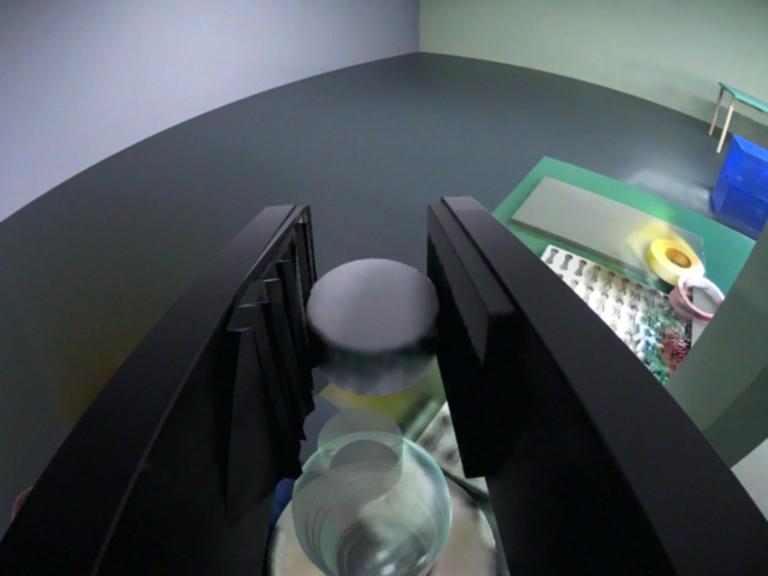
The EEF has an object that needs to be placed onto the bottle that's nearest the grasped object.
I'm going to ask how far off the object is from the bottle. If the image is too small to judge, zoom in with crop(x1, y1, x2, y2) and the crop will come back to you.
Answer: crop(290, 220, 590, 520)
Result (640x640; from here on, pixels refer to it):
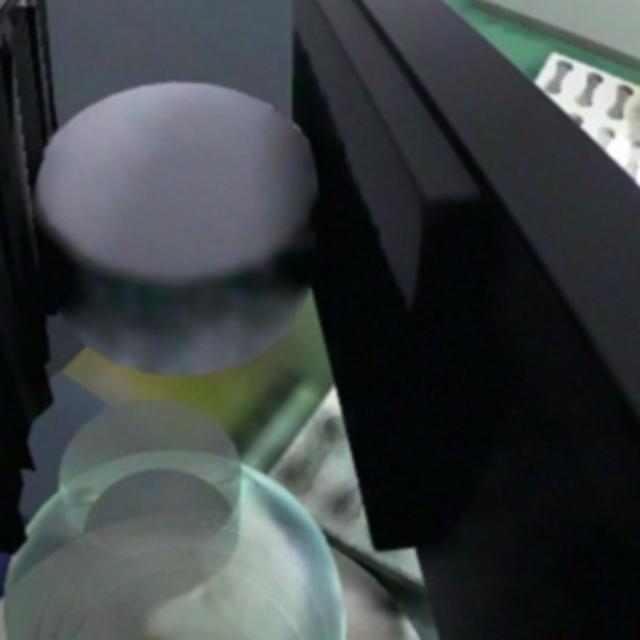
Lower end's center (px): [181, 271]
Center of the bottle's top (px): [149, 475]
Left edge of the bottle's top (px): [57, 483]
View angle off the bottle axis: 26.2°
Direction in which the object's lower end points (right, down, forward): [0.01, 0.73, 0.68]
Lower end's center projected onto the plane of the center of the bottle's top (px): [190, 424]
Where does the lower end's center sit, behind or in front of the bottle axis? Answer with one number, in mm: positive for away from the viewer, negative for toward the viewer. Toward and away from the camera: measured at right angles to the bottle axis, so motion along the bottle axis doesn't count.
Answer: 6.5
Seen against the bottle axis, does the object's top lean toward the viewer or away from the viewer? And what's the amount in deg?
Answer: Toward, 1.0°
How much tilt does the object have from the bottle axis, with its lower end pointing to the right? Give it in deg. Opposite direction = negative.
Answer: -0.4
